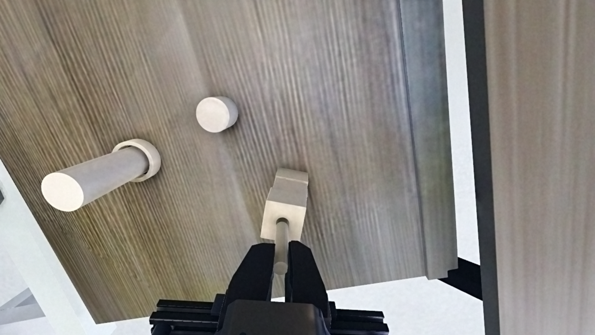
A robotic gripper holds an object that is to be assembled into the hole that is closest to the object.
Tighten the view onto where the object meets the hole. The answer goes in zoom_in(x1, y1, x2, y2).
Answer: zoom_in(230, 190, 330, 290)
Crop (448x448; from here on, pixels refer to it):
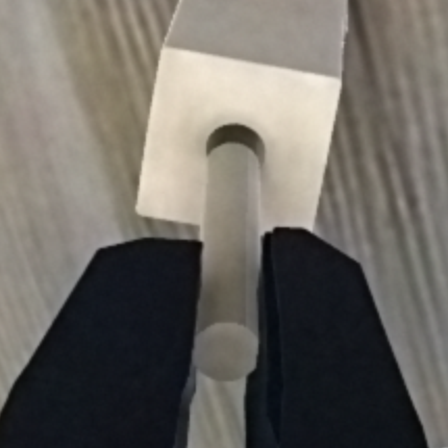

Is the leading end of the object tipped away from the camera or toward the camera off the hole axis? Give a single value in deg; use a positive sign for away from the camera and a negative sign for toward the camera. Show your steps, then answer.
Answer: Leading end at [232, 166]
30 mm back along its center line: [228, 274]
If it were straight, that would be at [213, 279]
The difference has a component of 6.7 px toward the camera
At about 6.4 px/mm, that's 6.7 / 6.4 = 1.0 mm
Its back end leans asin(1.0 / 30) = 2° that way, so its leading end points away from the camera
=> +2

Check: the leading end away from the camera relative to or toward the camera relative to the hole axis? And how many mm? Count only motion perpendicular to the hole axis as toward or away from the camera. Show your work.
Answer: Leading end at [232, 166], hole at [235, 151]
Gap along the axis ≈ 1.2 mm
Pushed straight in, it lands at [232, 162]
Its miss has a component of 11.4 px away from the camera
Scale that way ≈ 5.58 px/mm
Offset = 11.4 / 5.58 = 2.0 mm
=> 2.0 mm away

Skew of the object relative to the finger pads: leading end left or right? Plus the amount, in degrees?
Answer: 0 deg

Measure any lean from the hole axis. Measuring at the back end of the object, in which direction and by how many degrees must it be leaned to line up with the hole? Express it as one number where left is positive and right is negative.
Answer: +4°
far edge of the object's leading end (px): [228, 190]
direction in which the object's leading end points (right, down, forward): [-0.04, -0.27, 0.96]
